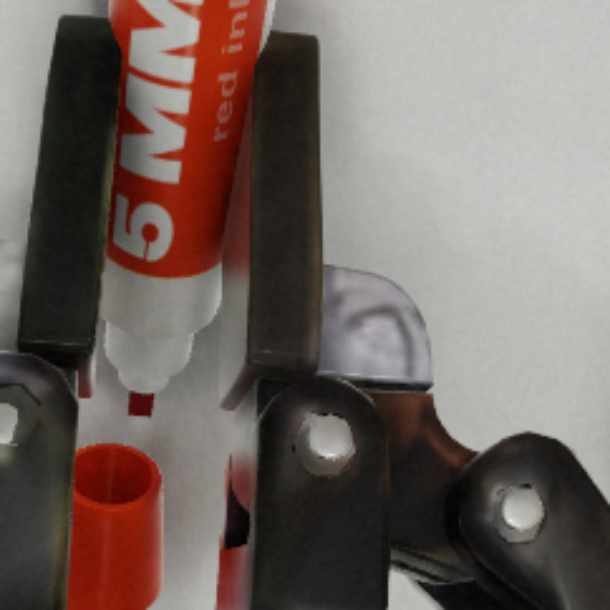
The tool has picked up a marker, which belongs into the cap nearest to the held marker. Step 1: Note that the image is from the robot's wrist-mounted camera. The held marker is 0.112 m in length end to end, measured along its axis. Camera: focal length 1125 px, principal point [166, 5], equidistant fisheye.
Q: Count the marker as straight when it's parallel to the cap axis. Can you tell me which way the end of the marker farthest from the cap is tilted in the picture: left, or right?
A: Right
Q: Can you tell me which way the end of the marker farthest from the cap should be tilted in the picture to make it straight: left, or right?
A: Left
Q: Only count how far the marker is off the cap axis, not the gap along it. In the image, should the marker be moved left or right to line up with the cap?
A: Left
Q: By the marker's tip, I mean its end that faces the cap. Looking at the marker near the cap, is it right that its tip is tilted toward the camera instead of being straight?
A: No
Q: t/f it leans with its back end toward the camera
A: true
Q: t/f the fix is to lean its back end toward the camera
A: false
